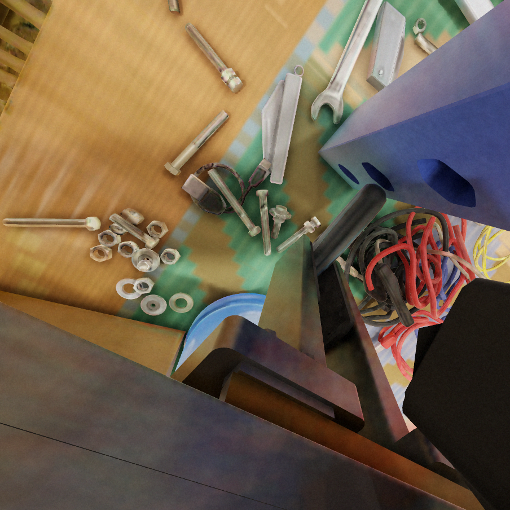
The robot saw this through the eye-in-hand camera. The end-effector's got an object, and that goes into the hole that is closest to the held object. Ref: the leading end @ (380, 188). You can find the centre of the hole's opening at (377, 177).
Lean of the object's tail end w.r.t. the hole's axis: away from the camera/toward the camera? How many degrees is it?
Toward, 2 degrees
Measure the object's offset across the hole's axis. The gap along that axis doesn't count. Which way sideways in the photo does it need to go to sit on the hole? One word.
left
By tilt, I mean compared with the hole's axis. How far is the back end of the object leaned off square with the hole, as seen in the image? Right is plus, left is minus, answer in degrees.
2°
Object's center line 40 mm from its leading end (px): (328, 248)
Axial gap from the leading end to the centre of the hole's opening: 2 mm
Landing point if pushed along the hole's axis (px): (383, 184)
